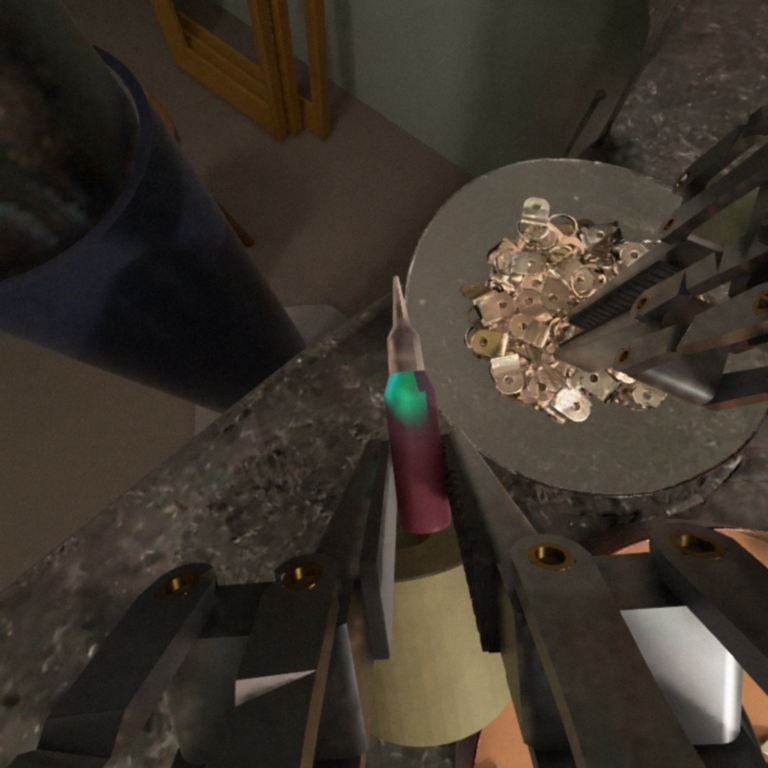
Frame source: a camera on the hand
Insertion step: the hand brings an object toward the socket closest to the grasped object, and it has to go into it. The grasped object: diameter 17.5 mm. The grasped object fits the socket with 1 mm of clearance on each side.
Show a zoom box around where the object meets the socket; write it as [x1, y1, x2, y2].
[290, 290, 680, 680]
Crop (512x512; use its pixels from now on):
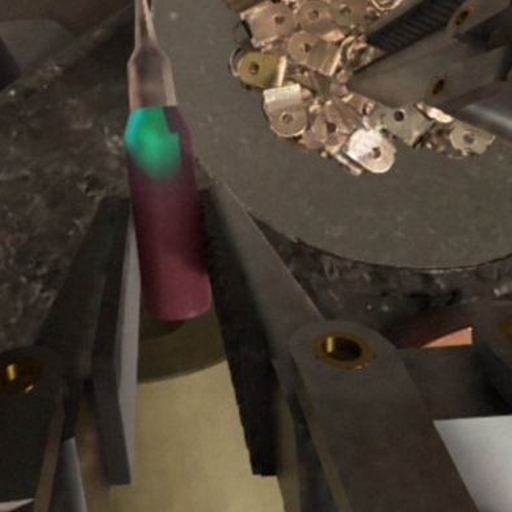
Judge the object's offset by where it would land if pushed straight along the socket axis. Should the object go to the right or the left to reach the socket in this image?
The left
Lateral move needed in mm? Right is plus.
-8 mm
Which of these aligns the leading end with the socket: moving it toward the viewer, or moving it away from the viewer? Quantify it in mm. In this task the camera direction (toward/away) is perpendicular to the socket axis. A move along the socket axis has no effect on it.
Away, 23 mm
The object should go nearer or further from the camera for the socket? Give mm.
Further, 23 mm.
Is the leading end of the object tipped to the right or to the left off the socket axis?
Left
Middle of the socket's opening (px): (151, 325)
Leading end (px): (177, 308)
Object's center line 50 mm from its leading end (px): (154, 112)
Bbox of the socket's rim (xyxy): [119, 312, 184, 339]
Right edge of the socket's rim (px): (184, 319)
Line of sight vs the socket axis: 69°
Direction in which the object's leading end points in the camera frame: [0.12, 0.99, -0.04]
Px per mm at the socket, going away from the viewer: 1.3
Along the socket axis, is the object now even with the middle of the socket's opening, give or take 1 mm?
No
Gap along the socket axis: 12 mm
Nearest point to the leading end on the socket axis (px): (144, 285)
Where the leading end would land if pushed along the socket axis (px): (185, 354)
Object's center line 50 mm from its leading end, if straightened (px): (143, 114)
